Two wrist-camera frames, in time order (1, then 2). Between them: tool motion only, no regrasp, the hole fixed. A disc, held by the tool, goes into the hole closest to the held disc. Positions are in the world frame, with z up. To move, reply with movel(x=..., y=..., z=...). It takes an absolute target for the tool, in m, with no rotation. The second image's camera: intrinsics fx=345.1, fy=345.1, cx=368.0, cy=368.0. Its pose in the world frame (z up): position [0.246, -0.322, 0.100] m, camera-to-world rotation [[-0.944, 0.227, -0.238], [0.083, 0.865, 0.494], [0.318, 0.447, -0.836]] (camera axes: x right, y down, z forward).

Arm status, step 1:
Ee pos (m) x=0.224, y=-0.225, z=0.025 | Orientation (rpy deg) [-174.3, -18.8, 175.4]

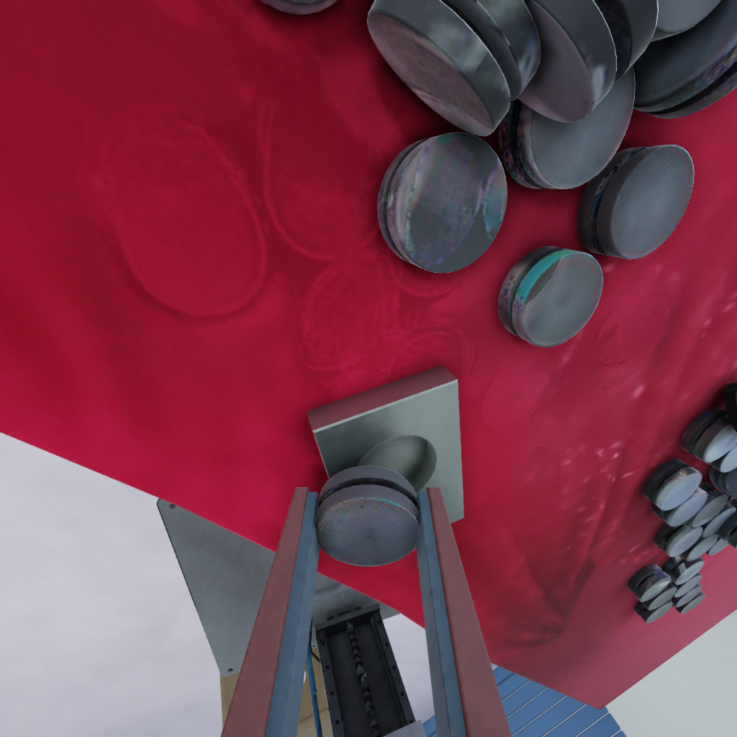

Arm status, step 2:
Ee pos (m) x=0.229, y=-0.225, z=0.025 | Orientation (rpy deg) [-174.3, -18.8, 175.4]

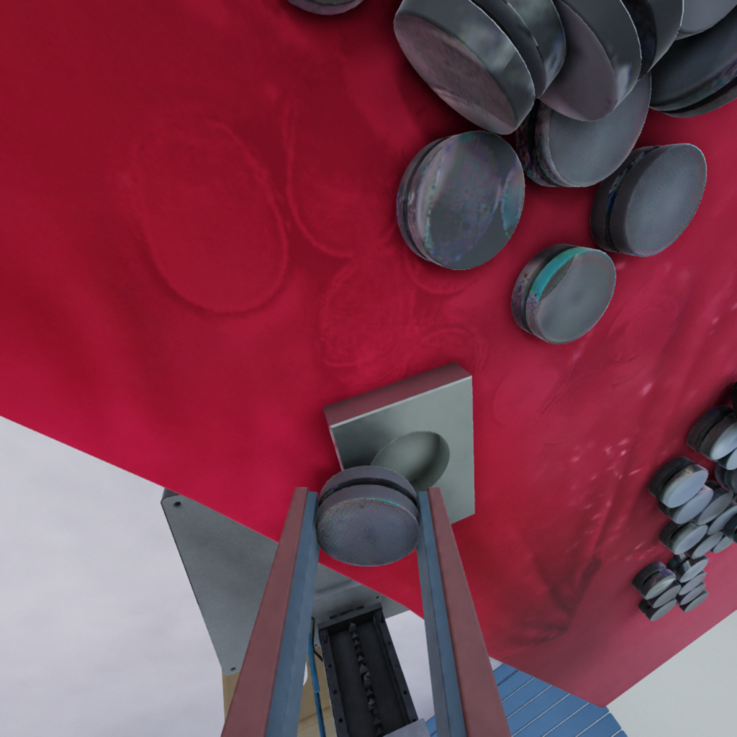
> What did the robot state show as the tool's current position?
x=0.229, y=-0.225, z=0.025
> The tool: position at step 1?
x=0.224, y=-0.225, z=0.025
